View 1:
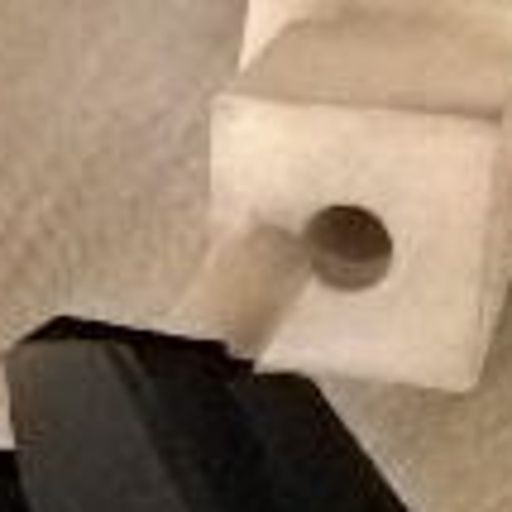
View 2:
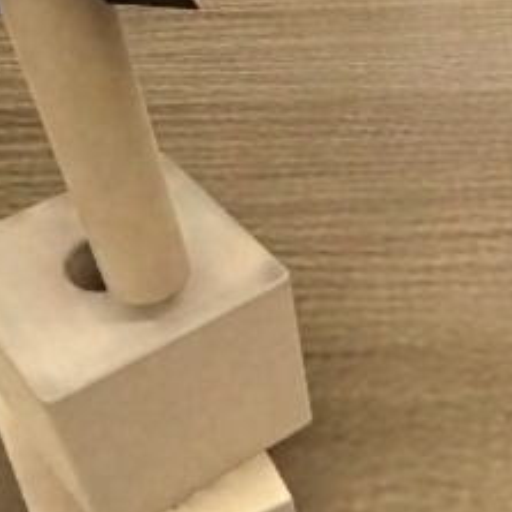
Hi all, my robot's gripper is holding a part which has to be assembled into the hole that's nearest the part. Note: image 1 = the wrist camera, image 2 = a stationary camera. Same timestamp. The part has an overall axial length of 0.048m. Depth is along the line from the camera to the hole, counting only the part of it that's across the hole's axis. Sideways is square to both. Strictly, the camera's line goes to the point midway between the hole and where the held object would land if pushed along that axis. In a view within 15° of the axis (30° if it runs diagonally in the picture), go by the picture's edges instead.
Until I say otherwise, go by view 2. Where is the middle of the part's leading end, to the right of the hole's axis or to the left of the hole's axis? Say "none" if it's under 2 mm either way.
right
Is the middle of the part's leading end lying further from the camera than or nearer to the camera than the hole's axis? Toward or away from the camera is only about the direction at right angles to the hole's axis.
nearer
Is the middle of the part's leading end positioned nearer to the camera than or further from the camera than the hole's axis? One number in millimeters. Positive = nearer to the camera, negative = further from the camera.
6.8
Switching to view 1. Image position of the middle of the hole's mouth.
(346, 249)
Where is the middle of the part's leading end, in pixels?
(268, 263)
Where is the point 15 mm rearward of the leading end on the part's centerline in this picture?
(224, 325)
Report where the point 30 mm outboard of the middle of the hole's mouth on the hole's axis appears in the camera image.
(266, 389)
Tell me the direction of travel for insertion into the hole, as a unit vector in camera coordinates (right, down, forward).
[0.29, -0.45, 0.85]
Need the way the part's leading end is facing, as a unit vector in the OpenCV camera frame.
[0.29, -0.43, 0.85]
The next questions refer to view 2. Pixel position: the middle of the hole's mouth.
(107, 259)
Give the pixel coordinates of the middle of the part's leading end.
(149, 276)
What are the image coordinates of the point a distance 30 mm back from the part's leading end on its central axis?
(73, 49)
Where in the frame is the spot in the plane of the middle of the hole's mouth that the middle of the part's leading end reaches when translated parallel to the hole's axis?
(153, 289)
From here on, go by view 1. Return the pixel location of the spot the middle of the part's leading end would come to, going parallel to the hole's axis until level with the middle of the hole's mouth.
(273, 255)
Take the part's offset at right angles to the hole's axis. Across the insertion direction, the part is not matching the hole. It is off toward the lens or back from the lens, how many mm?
Back from the lens, 4.9 mm.
